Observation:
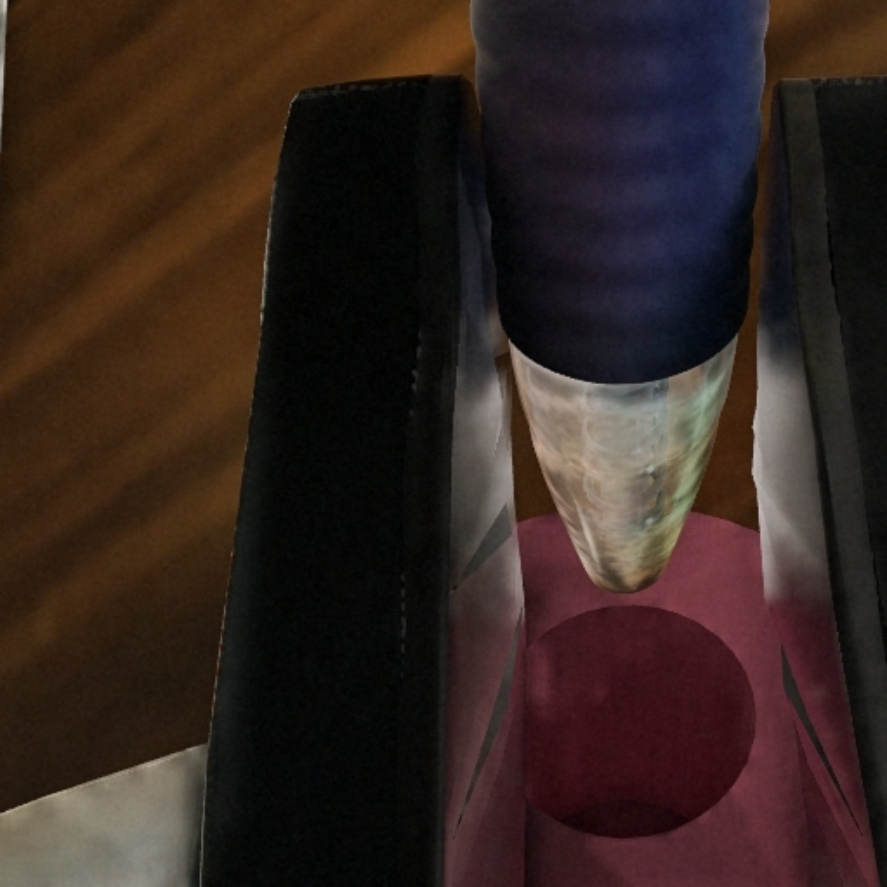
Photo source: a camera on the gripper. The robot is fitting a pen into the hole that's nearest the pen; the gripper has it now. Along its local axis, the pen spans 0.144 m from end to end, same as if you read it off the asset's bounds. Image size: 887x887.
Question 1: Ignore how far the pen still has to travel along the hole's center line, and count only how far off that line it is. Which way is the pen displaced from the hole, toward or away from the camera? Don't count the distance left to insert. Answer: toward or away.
away

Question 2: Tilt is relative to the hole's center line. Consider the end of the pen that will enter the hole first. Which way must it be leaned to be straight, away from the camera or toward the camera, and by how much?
Toward the camera, 4°

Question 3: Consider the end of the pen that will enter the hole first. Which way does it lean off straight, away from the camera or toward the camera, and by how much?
Away from the camera, 4°

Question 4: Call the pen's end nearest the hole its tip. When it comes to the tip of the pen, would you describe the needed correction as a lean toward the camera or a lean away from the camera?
Toward
